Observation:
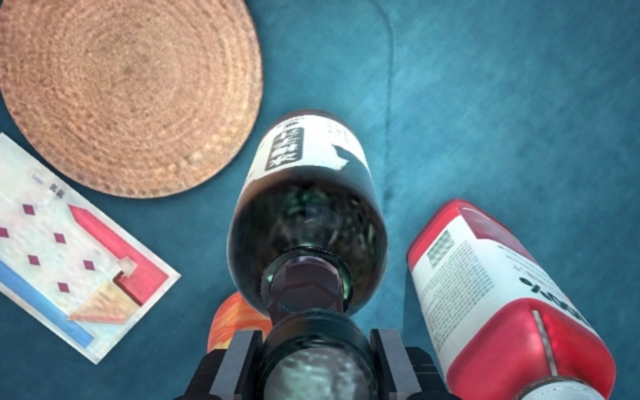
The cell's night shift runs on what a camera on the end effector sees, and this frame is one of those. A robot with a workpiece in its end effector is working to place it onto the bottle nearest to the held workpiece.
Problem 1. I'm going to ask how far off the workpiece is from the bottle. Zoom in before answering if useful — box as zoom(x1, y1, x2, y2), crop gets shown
zoom(180, 160, 420, 400)
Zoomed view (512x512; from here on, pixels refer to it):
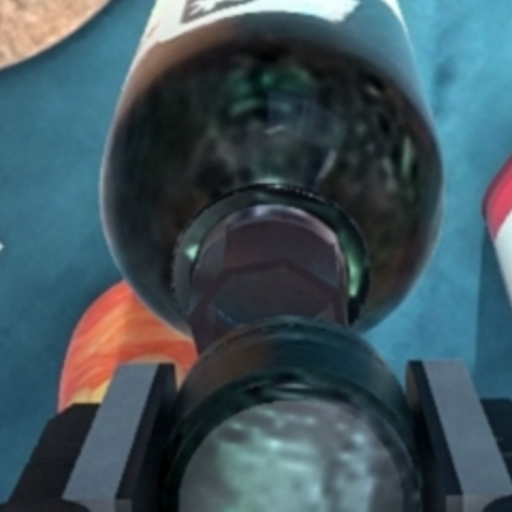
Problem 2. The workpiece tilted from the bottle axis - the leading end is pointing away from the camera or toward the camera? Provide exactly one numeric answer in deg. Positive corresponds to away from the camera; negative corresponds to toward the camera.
9
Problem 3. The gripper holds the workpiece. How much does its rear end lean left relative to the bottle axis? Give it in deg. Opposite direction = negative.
0
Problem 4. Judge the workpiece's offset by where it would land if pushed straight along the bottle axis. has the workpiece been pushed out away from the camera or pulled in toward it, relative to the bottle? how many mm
pulled in toward the camera, 4 mm
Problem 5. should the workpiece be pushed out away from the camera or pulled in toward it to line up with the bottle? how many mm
pushed out away from the camera, 4 mm
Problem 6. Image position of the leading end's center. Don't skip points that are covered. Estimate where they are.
(290, 429)
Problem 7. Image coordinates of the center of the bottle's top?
(269, 331)
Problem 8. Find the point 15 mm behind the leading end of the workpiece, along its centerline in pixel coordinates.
(291, 489)
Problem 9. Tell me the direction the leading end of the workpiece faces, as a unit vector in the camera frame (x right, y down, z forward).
[-0.01, -0.16, 0.99]
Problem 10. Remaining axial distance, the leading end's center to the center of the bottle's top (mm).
31 mm
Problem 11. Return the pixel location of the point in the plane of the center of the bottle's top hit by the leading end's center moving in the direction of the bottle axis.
(290, 304)
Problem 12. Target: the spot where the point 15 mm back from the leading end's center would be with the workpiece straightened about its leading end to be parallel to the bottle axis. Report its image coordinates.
(291, 509)
